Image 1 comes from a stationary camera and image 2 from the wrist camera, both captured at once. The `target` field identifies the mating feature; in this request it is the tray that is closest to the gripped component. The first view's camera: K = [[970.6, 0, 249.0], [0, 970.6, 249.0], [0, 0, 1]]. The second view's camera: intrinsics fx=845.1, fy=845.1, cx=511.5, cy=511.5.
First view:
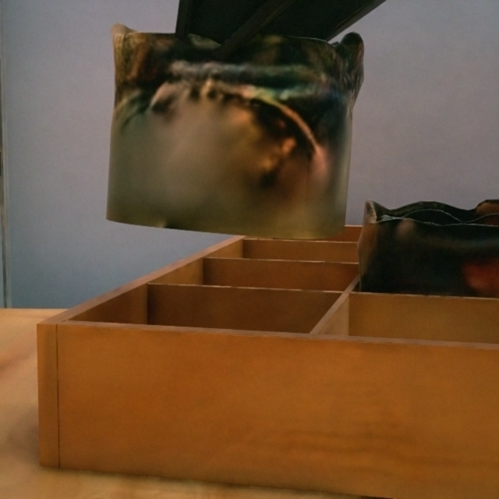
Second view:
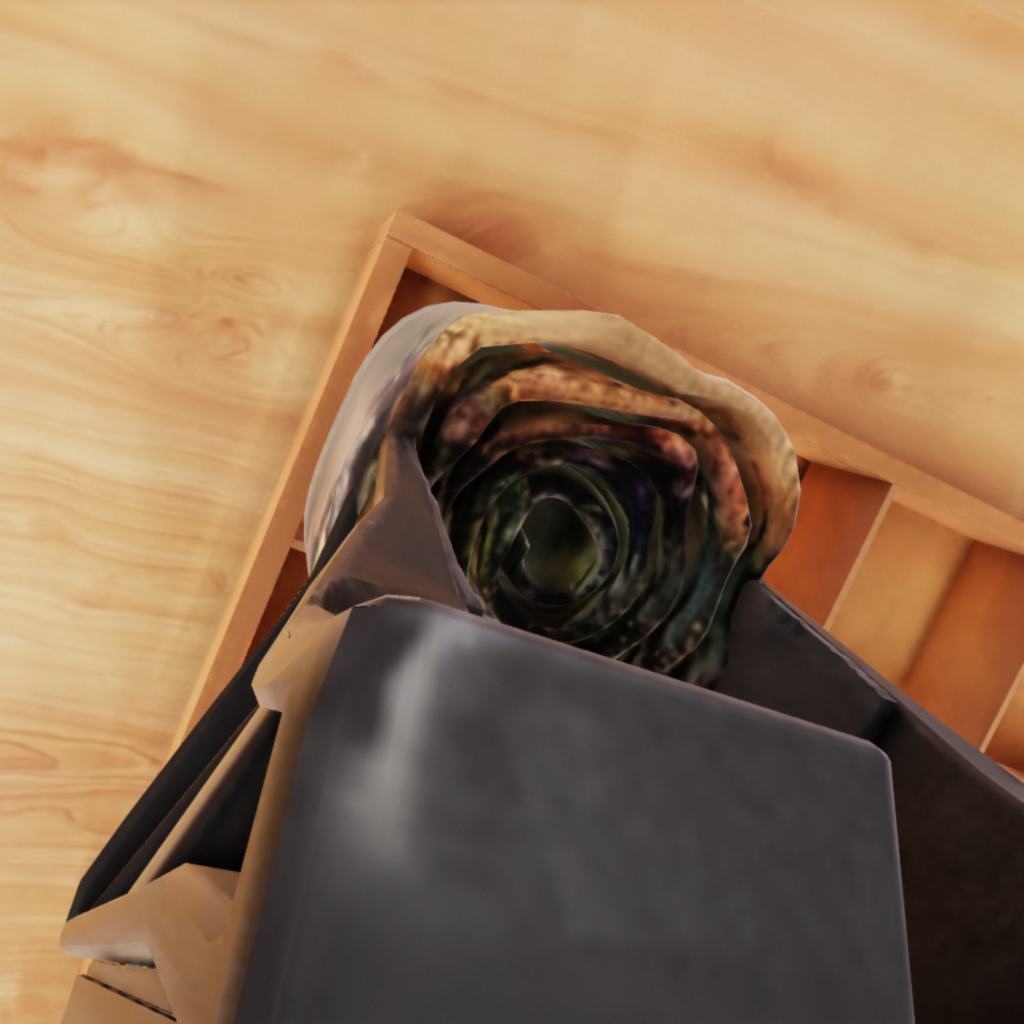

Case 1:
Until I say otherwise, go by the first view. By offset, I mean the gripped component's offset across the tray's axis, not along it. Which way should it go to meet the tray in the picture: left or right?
Left
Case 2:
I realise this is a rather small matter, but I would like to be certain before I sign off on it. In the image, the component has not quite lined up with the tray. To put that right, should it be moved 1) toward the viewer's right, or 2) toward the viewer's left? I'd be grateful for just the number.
2
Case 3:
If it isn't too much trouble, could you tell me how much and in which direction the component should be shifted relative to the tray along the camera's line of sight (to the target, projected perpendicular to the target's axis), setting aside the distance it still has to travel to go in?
7.2 mm away from the camera
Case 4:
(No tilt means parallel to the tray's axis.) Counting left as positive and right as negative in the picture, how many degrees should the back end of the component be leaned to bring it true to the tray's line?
3°
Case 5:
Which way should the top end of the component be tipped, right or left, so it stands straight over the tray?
It should be tipped left.
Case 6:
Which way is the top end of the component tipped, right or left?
It's tipped right.
